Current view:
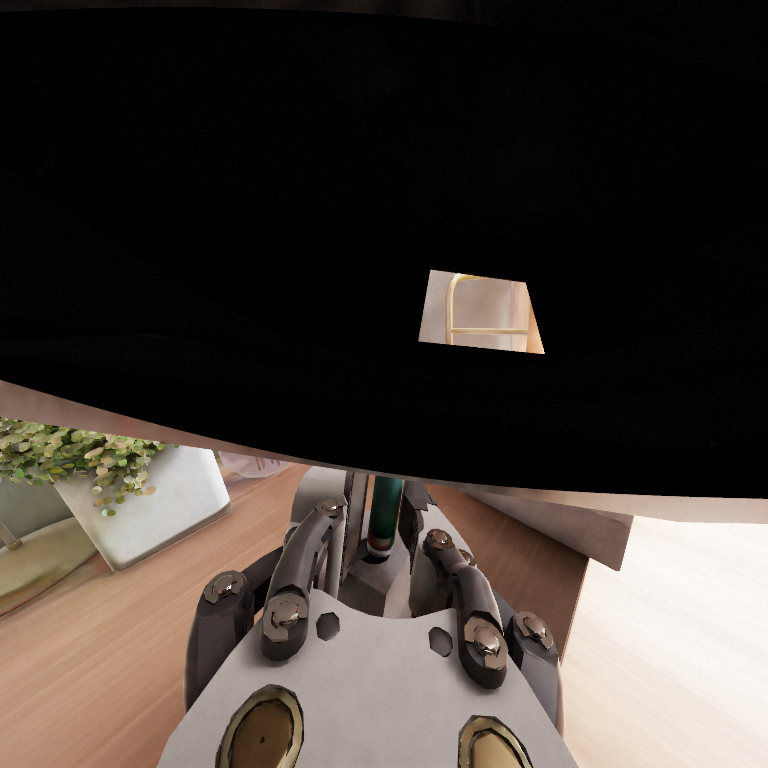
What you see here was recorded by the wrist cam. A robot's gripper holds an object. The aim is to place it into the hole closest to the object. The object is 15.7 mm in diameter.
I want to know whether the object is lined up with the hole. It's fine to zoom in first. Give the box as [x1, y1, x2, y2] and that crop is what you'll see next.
[330, 460, 450, 580]
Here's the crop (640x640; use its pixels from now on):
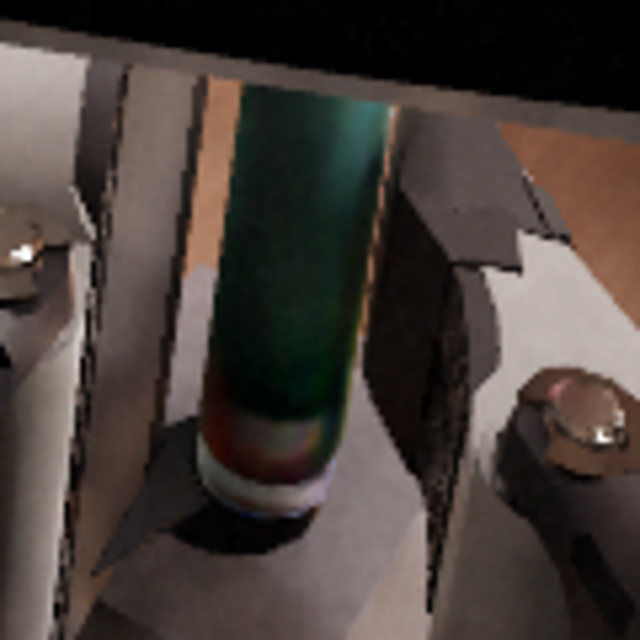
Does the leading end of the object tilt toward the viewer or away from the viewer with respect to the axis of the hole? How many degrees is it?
0 degrees
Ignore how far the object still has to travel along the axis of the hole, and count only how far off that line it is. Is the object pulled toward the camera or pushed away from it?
pushed
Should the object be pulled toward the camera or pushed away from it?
pulled
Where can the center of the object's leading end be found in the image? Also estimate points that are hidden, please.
(264,465)
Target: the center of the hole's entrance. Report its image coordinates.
(229,480)
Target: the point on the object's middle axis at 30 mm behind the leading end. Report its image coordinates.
(301,200)
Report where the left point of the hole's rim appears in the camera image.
(136,462)
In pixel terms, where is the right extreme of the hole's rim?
(322,497)
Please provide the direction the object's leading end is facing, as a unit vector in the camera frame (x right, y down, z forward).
[-0.13, 0.98, 0.12]
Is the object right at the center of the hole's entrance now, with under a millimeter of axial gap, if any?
yes
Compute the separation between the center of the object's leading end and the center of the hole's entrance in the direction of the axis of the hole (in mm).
0.7 mm
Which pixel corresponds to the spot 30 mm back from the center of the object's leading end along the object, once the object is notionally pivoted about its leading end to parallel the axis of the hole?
(303,199)
